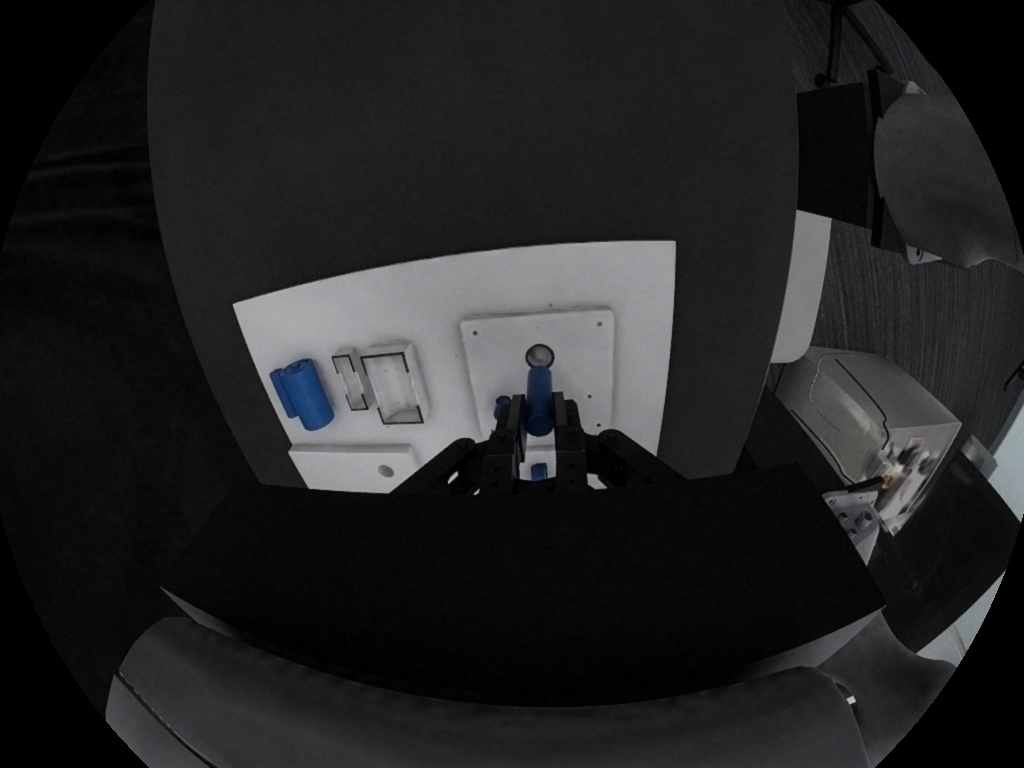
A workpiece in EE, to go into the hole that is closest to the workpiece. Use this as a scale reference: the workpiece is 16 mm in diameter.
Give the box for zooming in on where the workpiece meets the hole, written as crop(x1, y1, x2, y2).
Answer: crop(490, 300, 620, 430)
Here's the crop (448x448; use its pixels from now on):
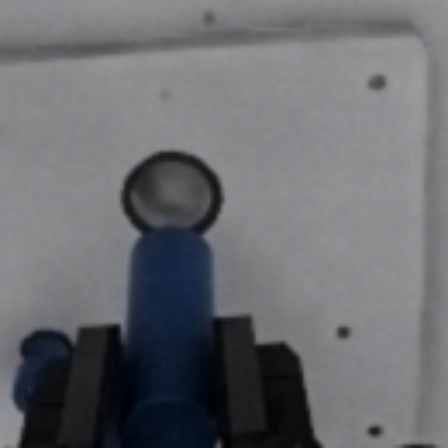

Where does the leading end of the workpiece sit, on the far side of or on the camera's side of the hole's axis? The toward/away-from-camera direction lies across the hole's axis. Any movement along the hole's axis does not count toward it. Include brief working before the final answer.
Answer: Leading end at (171, 259), hole at (171, 197)
Gap along the axis ≈ 36.4 mm
Pushed straight in, it lands at (171, 176)
Its miss has a component of 21.7 px towards the camera
Scale that way ≈ 4.18 px/mm
Offset = 21.7 / 4.18 = 5.2 mm
=> Camera's side

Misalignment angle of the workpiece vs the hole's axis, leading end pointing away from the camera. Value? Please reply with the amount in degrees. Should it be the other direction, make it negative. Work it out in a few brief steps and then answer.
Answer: If it were straight, the workpiece would be seen about 30° from end-on
It's seen about 34° from end-on
Its rear end leans 34 - 30 = 4° away from the camera, so its leading end points towards the camera
=> -4

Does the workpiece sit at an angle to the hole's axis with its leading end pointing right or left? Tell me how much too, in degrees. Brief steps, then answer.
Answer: Leading end at (171, 259)
30 mm back along its center line: (170, 358)
If it were straight, that would be at (171, 347)
The difference has a component of 0.7 px left
At about 5.94 px/mm, that's 0.7 / 5.94 = 0.1 mm
Its rear end leans asin(0.1 / 30) = 0° that way
=> 0°

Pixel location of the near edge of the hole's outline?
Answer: (171, 161)

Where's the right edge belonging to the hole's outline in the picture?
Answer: (211, 198)

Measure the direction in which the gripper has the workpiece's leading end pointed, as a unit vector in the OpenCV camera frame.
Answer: [0.07, -0.58, 0.81]

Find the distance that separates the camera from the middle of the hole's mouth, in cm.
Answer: 27.1 cm

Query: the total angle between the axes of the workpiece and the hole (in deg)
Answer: 4°
